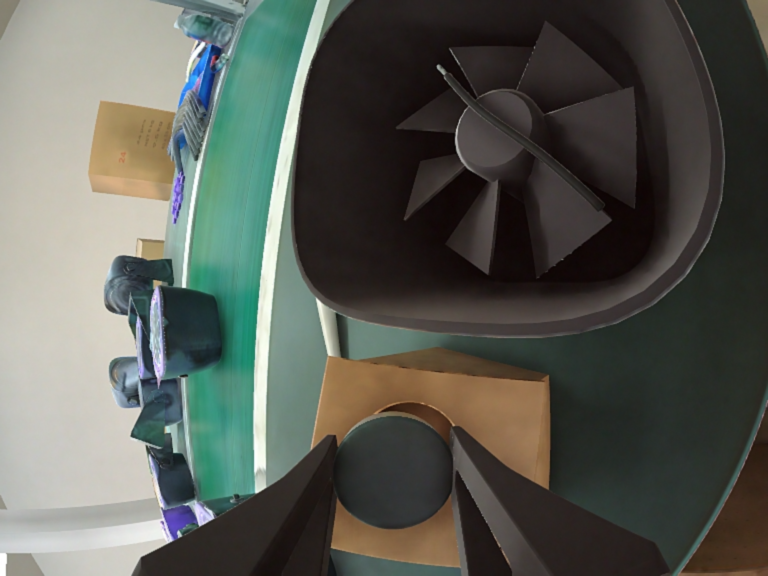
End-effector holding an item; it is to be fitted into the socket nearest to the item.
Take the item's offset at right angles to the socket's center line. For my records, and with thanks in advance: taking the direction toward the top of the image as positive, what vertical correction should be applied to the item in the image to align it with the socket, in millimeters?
+2.9 mm
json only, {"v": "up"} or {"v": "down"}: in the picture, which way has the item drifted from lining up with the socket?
{"v": "down"}
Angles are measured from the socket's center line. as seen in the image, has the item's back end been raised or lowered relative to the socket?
it's been lowered.
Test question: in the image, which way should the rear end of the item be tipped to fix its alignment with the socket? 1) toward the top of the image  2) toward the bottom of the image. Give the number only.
1
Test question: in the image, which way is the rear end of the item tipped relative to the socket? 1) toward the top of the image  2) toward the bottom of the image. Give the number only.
2
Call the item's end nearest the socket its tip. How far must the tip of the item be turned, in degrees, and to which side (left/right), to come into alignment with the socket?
5.3 degrees, right
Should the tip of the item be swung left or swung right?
It should be swung right.
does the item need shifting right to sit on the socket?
yes
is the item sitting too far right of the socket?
no
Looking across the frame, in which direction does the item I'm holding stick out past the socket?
To the left.
